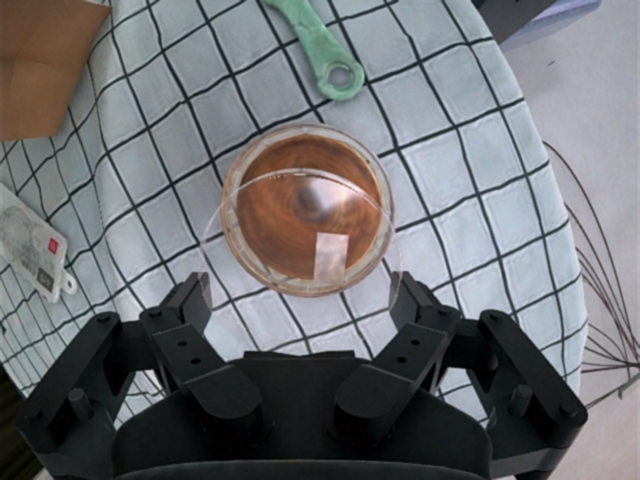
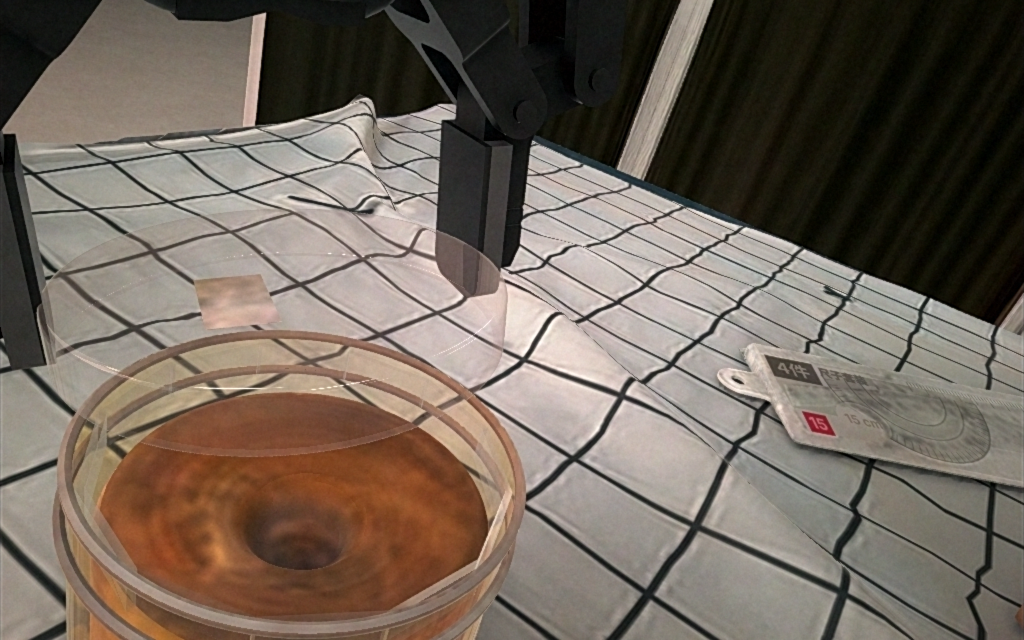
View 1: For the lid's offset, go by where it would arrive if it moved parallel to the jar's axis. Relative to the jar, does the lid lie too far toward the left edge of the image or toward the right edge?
It lies too far toward the left edge.
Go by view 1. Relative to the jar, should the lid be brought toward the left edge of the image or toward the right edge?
It should be brought toward the right edge.
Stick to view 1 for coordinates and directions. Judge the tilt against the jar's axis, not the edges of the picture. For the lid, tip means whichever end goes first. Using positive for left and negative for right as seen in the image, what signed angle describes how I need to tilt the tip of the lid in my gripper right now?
-8°
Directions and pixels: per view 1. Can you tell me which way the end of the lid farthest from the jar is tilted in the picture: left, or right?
Right
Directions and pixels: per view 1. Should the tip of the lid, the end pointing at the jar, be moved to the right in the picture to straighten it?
Yes
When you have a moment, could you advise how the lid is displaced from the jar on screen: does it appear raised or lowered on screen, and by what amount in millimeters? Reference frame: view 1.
Lowered, 21.8 mm
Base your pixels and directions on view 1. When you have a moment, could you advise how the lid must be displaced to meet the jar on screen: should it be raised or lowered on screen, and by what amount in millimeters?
Raised, 21.8 mm
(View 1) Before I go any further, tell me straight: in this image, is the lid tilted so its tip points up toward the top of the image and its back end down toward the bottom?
Yes
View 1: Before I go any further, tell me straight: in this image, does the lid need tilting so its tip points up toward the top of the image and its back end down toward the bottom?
No
